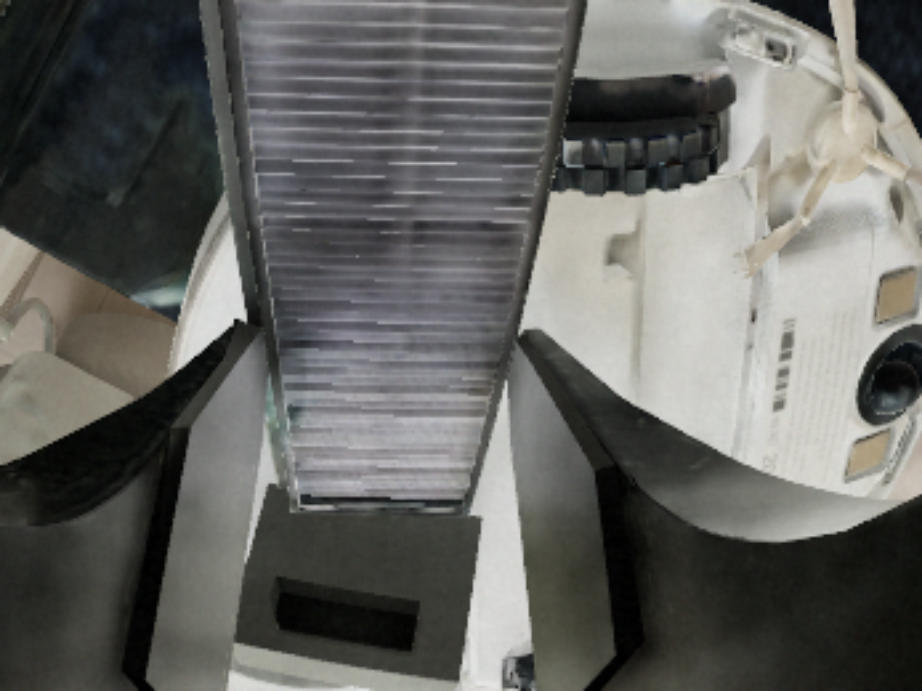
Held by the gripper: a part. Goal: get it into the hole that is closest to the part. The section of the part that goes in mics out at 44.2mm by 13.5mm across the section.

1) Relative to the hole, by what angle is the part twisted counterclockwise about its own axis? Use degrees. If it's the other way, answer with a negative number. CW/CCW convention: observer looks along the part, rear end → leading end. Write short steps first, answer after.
Across its leading end, its midline runs from [276, 488] to [467, 494]
Matched to the hole, that would run from [279, 476] to [467, 506]
So it's rolled about 9° counterclockwise
=> 9
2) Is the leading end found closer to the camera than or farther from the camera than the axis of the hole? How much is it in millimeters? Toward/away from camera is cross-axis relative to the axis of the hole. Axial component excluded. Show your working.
Leading end at [372, 492], hole at [341, 614]
Gap along the axis ≈ 100.9 mm
Pushed straight in, it lands at [371, 606]
Its miss has a component of 6.5 px farther from the camera
Scale that way ≈ 2.79 px/mm
Offset = 6.5 / 2.79 = 2.3 mm
=> farther, 2.3 mm
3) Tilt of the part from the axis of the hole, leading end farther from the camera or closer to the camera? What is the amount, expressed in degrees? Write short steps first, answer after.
If it were straight, the part would be seen about 23° from end-on
It's seen about 24° from end-on
Its rear end leans 24 - 23 = 1° farther from the camera, so its leading end points closer to the camera
=> closer, 1°
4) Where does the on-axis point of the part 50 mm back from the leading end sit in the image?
[375, 381]
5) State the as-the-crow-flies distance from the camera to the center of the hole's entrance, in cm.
30.2 cm
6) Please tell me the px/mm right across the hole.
3.1
